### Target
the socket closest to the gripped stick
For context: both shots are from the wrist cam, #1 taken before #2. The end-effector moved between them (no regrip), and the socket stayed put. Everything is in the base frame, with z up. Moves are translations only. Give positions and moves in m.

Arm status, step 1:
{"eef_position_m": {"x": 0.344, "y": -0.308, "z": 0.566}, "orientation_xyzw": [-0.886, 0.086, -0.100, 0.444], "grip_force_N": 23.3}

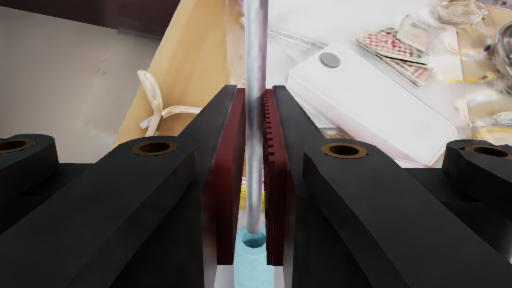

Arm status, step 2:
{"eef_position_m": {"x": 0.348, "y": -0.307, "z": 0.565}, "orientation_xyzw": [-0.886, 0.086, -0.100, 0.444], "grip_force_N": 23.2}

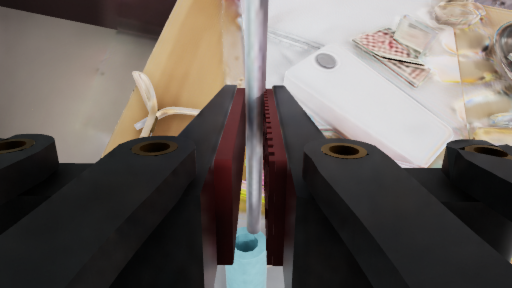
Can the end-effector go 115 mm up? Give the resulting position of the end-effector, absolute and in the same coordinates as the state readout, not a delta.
{"x": 0.348, "y": -0.307, "z": 0.680}
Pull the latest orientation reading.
[-0.886, 0.086, -0.100, 0.444]
